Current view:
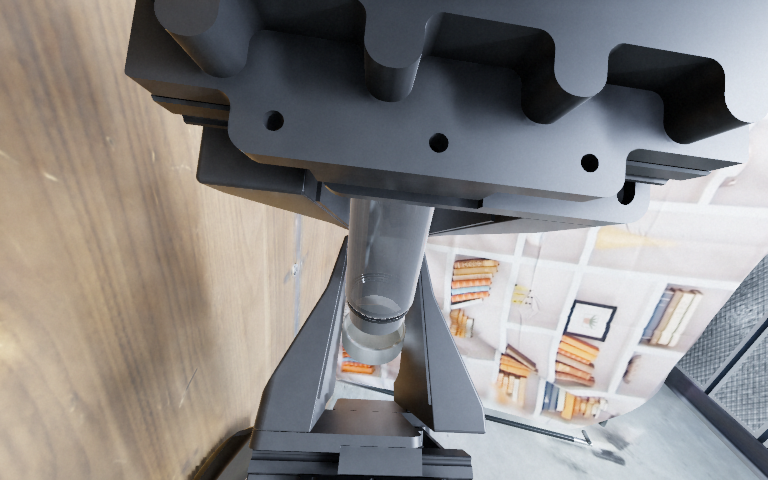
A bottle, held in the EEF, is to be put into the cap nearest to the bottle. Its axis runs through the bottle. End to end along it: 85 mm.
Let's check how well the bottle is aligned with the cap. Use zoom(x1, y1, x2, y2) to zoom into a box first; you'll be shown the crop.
zoom(240, 160, 450, 370)
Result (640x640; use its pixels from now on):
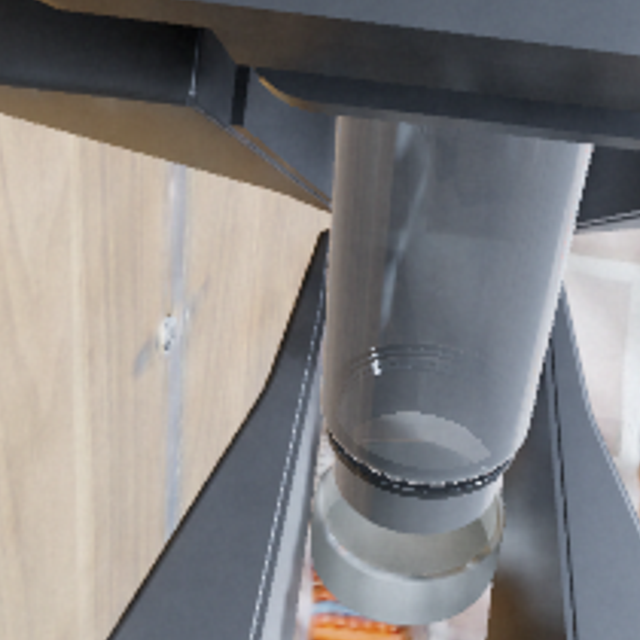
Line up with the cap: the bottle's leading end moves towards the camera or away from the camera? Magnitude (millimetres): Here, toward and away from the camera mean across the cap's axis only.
1.9 mm towards
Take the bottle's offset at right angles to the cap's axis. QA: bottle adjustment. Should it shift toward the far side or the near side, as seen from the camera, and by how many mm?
Near side, 1.9 mm
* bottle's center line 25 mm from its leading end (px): [432, 357]
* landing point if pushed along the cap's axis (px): [412, 493]
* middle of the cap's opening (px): [410, 500]
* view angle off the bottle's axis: 46°
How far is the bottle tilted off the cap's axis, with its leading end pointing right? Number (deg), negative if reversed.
0
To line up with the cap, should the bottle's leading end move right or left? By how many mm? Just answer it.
0.2 mm left
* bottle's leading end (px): [416, 467]
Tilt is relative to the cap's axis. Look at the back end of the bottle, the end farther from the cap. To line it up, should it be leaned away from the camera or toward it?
Away
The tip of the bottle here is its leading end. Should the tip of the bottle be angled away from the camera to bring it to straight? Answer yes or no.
no
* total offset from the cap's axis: 1.9 mm
